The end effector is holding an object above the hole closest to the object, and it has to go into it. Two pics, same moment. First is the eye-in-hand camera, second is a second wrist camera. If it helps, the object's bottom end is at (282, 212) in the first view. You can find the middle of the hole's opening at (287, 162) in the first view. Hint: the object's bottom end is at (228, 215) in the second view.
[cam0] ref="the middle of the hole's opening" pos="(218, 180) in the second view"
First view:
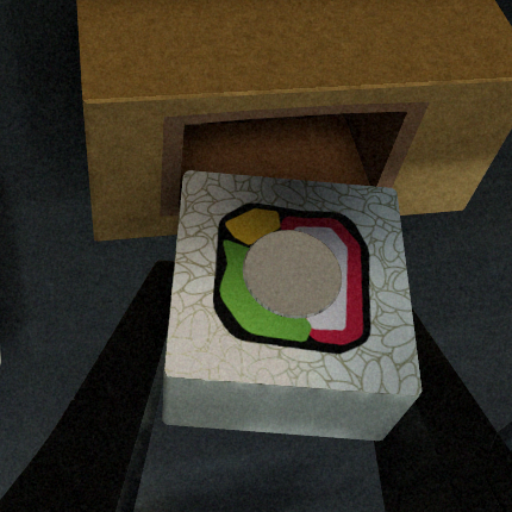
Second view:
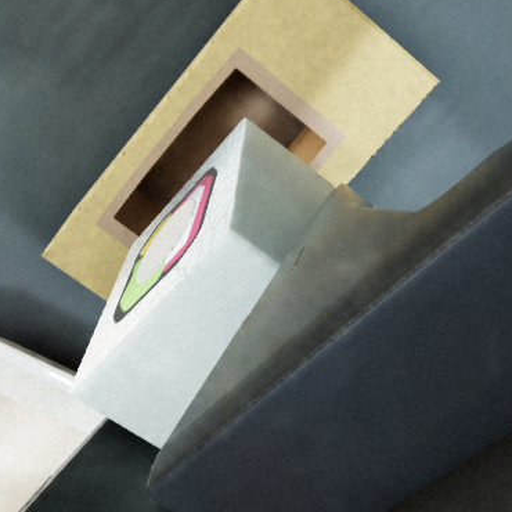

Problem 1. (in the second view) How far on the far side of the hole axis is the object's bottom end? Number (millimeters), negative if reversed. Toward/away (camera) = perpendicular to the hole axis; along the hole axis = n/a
4.6
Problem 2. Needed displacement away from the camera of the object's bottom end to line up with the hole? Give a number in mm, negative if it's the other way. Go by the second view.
-4.6
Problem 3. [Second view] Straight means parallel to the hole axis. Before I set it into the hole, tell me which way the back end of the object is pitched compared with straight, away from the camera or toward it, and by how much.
Away from the camera by 11°
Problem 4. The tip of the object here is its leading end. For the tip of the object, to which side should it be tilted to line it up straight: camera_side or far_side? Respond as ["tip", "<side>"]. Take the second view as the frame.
["tip", "far_side"]
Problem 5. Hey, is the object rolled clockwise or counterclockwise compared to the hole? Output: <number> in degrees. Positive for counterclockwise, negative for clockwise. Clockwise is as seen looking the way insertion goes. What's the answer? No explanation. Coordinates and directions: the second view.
1
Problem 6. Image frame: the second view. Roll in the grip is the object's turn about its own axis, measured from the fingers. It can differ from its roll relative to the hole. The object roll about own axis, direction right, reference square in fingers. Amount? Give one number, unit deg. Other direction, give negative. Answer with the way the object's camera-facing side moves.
0
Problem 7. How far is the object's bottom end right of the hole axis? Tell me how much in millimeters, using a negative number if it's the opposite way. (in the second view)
1.8
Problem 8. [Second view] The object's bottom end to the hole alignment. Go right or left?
Left
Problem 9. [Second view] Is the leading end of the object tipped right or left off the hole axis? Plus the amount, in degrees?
Right, 6°
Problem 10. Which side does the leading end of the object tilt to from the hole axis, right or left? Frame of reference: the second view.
Right
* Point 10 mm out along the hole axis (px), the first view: (299, 204)
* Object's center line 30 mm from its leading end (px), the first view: (282, 366)
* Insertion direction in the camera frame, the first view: [-0.16, -0.77, 0.62]
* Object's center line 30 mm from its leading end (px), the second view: (209, 324)
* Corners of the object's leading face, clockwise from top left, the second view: (246, 115), (334, 183), (213, 301), (130, 245)
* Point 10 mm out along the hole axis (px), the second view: (218, 196)
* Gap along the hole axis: 8.5 mm
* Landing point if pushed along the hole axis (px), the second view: (227, 201)
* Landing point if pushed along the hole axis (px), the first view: (272, 177)
